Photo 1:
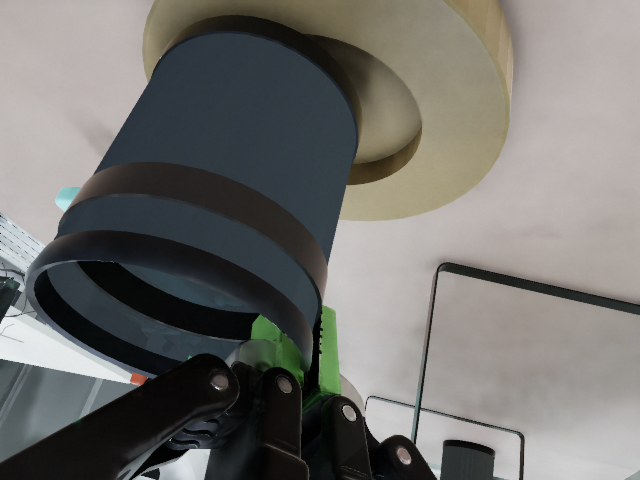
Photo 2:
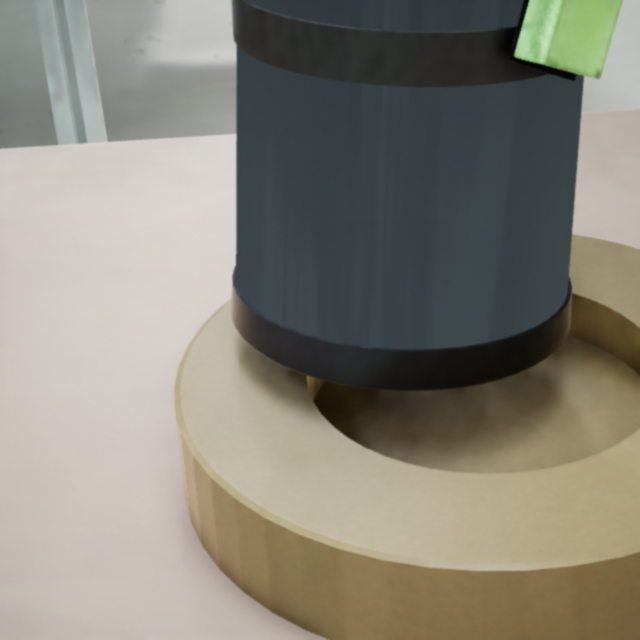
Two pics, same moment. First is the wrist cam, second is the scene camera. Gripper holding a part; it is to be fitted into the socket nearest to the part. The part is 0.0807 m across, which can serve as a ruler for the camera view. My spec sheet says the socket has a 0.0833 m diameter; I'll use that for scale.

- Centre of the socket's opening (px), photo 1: (318, 122)
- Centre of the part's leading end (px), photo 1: (260, 111)
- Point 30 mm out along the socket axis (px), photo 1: (299, 180)
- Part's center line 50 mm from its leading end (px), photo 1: (221, 209)
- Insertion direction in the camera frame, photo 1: [0.23, -0.85, 0.48]
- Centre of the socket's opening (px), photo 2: (484, 367)
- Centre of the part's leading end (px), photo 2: (399, 315)
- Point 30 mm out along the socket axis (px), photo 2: (485, 255)
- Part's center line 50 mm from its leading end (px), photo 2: (407, 114)
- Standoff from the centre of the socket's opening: 7.7 mm
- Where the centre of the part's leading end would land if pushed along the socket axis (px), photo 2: (400, 342)
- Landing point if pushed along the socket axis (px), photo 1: (265, 97)
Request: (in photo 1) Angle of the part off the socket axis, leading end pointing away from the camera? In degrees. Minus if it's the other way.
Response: 6.8
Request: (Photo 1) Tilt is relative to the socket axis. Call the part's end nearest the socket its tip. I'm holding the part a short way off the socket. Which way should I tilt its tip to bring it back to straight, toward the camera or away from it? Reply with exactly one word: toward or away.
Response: toward
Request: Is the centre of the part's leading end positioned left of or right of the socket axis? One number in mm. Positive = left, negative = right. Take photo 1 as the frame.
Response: 22.9
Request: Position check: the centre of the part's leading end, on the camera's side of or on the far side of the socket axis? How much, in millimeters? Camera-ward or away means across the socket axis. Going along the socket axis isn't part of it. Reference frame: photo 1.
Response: Camera's side, 2.1 mm
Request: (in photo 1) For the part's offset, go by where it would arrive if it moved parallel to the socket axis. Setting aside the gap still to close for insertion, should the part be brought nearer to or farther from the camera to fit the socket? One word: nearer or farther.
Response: farther
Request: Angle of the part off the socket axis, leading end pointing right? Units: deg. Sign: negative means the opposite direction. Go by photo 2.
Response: -3.2
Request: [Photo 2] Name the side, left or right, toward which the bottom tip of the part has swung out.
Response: left
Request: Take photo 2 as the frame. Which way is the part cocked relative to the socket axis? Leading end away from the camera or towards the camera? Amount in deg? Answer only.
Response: Towards, 6.0°
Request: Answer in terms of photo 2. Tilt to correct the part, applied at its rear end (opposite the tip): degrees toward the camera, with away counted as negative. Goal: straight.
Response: 6.0°
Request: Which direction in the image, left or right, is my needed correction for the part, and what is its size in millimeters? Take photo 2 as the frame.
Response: Right, 19.8 mm
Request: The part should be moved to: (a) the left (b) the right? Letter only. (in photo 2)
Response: b
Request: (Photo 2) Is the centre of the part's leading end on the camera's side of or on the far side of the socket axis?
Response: Far side
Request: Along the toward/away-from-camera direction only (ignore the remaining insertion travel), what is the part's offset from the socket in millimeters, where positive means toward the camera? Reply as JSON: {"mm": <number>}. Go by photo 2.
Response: {"mm": -11.6}
